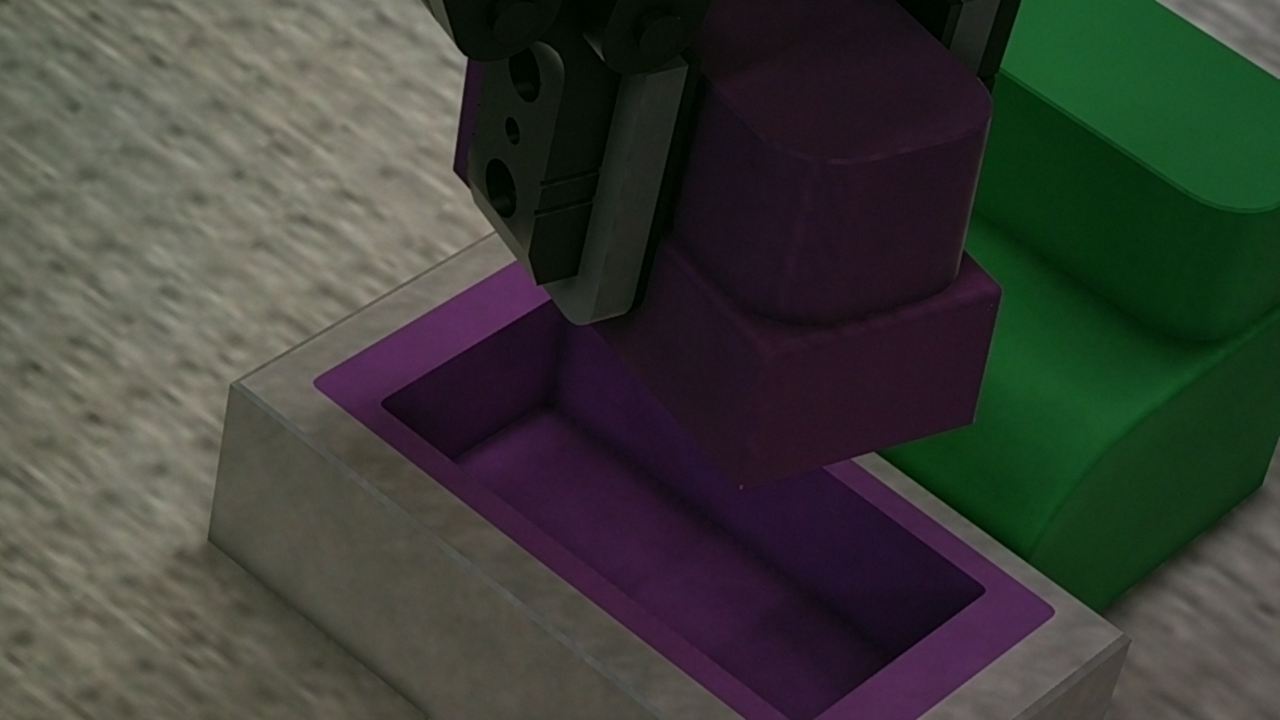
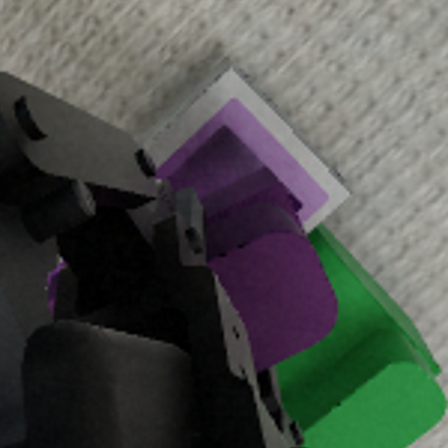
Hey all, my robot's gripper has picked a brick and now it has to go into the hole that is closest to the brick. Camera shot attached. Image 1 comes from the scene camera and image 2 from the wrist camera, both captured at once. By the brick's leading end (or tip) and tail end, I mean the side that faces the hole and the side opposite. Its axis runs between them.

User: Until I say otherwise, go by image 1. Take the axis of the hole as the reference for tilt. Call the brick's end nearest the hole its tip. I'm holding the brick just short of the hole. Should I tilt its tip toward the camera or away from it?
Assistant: Away from the camera.

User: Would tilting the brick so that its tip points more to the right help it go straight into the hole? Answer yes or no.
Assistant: no

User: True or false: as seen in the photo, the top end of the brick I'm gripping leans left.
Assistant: True

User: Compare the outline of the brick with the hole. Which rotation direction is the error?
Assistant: Clockwise

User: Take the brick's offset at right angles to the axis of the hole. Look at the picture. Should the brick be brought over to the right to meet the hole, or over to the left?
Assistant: right
